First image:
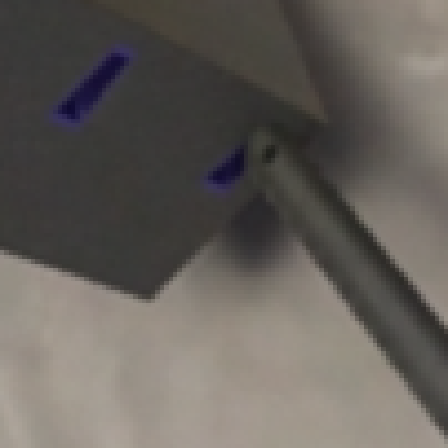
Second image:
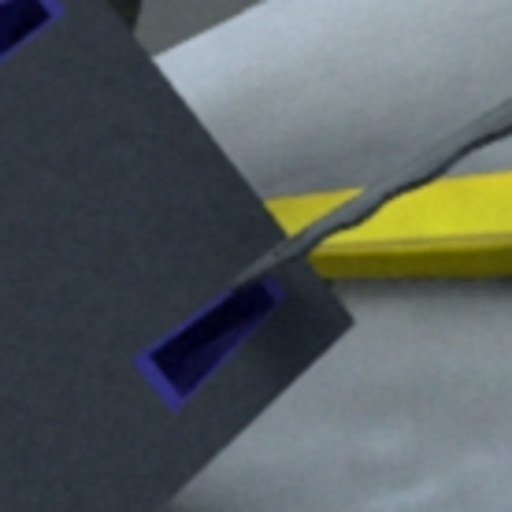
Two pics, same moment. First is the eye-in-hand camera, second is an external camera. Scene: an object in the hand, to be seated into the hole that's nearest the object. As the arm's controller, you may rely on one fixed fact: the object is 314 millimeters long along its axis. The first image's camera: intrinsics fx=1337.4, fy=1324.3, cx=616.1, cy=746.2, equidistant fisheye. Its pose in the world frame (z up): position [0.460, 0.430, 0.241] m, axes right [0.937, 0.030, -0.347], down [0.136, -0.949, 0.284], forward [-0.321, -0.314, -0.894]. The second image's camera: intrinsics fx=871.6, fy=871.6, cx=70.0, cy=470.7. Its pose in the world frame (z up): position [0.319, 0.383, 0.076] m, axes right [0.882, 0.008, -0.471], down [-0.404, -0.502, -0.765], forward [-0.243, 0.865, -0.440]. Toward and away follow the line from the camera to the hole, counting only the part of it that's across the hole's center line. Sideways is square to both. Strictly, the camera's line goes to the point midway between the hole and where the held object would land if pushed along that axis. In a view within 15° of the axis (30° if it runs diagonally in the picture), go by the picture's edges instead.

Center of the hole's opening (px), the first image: (245, 158)
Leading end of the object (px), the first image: (255, 134)
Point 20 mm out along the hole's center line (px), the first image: (271, 232)
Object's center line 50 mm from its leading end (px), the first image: (385, 303)
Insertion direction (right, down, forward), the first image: [-0.37, -0.88, 0.29]
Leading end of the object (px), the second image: (241, 278)
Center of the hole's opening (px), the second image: (220, 335)
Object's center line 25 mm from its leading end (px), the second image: (471, 136)
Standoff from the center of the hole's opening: 0.6 mm
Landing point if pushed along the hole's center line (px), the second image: (238, 280)
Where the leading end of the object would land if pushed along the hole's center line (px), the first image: (254, 132)
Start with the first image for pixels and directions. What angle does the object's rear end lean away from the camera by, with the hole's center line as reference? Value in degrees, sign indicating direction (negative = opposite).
-3
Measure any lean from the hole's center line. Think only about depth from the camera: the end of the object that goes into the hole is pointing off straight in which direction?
Away from the camera
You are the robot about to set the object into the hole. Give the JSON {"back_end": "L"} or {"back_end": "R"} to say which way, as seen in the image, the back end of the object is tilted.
{"back_end": "R"}
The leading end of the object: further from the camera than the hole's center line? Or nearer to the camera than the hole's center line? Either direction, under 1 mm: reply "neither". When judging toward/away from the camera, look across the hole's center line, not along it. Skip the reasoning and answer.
Nearer
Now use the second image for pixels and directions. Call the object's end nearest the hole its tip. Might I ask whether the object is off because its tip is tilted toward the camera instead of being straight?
Yes
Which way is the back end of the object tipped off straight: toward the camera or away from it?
The back end is tipped away from the camera.
